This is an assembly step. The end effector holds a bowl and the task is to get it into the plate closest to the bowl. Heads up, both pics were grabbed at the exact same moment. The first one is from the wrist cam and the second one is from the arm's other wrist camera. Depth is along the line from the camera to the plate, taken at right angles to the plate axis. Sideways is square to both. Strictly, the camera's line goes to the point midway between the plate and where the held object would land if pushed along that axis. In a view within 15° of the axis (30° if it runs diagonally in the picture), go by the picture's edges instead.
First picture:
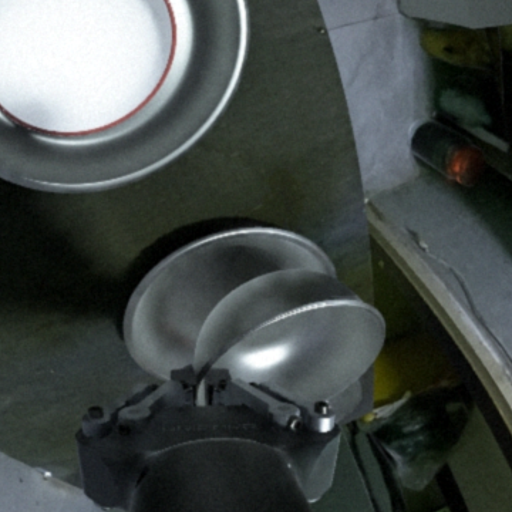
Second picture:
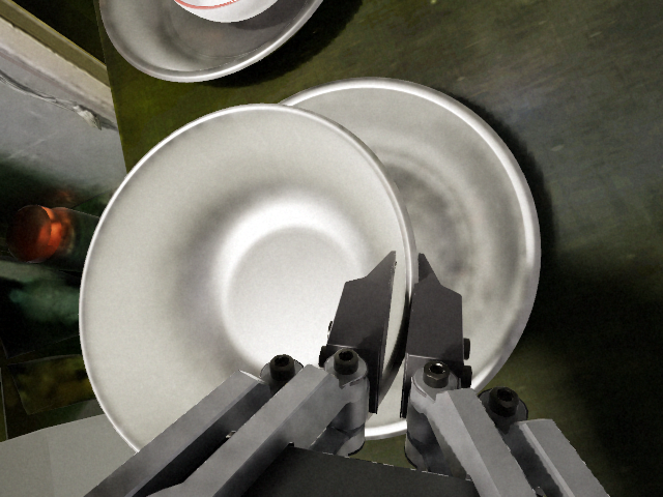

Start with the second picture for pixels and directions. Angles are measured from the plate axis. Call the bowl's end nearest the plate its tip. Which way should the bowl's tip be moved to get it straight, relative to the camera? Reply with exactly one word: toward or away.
away
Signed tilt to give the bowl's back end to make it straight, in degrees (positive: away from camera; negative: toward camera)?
-3°
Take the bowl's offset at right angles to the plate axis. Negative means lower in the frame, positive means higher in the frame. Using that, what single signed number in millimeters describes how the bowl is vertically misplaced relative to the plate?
-27 mm
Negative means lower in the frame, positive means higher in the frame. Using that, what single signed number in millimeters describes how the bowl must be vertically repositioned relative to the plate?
+27 mm
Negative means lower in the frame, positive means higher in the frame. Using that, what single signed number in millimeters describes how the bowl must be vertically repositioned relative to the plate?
+27 mm
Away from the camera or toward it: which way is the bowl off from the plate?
away
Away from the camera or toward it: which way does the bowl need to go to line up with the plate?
toward
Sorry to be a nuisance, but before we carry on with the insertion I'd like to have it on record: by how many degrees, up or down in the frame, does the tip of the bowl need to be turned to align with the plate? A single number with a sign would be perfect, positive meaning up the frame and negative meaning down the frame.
+2°
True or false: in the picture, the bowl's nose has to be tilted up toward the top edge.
True
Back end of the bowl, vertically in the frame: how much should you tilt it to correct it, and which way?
2°, down
